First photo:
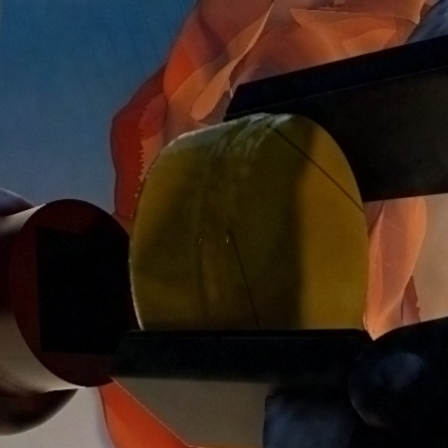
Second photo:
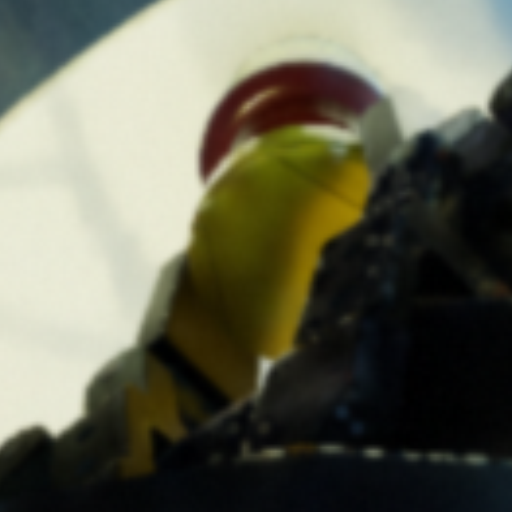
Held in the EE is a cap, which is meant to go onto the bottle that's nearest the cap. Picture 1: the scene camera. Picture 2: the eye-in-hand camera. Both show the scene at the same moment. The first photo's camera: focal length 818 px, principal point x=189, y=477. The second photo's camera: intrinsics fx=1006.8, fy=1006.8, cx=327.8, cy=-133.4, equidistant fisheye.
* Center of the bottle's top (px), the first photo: x=86, y=294
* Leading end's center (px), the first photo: x=217, y=269
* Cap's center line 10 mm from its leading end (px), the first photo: x=272, y=265
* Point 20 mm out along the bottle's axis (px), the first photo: x=167, y=278
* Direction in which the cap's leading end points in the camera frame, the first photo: [-0.78, -0.10, 0.62]
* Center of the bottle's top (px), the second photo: x=305, y=191
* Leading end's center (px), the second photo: x=308, y=231
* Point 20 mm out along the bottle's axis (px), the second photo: x=305, y=215
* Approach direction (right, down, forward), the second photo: [-0.02, 0.09, 1.00]
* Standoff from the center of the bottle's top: 30.1 mm
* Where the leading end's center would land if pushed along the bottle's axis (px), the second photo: x=307, y=192
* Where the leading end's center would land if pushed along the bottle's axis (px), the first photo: x=88, y=295
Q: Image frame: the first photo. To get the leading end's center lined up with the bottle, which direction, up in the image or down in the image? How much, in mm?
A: Up, 0.2 mm
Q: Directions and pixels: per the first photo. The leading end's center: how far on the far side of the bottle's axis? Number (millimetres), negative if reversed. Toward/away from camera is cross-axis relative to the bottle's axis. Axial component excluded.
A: 0.5
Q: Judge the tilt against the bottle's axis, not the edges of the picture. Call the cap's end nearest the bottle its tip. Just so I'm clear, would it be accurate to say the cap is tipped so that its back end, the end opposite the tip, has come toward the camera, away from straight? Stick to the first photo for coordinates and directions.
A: No
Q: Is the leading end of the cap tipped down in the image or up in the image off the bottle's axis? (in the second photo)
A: Up
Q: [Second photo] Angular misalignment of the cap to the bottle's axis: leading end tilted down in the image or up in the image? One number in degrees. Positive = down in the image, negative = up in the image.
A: -6
